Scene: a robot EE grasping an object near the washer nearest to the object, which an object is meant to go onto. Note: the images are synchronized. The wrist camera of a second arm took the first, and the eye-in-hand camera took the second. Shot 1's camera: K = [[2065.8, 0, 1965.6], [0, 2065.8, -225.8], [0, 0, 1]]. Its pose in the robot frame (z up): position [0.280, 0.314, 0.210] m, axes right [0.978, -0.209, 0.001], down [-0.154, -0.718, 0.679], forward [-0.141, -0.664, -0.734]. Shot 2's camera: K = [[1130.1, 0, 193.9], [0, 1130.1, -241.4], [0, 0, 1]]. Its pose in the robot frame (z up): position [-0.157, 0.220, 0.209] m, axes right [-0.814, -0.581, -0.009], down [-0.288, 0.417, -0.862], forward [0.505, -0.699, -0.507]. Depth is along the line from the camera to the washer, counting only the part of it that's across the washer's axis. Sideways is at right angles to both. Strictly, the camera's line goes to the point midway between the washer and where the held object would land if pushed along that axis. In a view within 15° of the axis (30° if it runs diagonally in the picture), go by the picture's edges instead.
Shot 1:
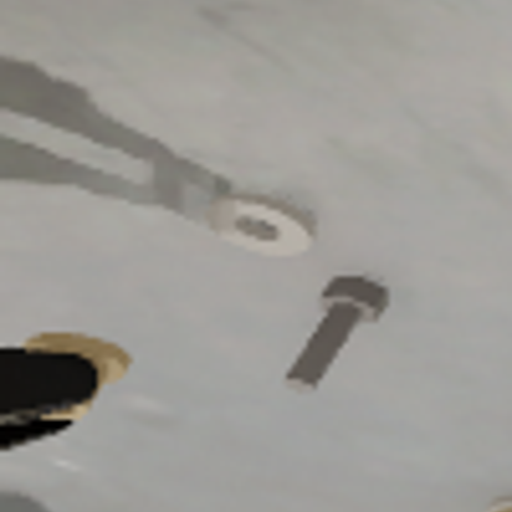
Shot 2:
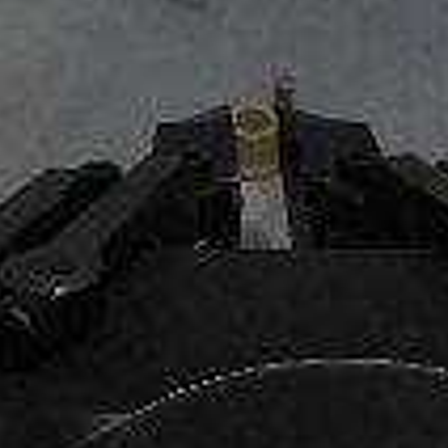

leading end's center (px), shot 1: (78, 353)
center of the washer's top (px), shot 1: (257, 228)
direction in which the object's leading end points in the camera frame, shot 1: [-0.09, -0.73, 0.67]
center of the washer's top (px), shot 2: (229, 201)
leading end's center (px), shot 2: (252, 156)
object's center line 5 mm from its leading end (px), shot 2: (252, 136)
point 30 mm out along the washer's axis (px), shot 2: (230, 103)
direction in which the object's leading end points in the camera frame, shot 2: [0.01, 0.92, 0.40]
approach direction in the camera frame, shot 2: [0.01, 0.86, 0.51]
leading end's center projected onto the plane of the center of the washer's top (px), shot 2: (250, 243)
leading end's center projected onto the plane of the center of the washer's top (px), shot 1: (183, 215)

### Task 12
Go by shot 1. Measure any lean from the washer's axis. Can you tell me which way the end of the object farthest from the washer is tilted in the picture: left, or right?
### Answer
Right

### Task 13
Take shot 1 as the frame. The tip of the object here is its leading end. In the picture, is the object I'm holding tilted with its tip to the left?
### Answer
Yes

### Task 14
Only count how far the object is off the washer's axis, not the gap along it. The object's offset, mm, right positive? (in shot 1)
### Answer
-10 mm

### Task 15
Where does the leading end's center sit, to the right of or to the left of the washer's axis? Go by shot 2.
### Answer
right

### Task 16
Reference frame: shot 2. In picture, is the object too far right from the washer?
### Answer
Yes

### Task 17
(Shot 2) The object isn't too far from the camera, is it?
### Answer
No, it isn't.
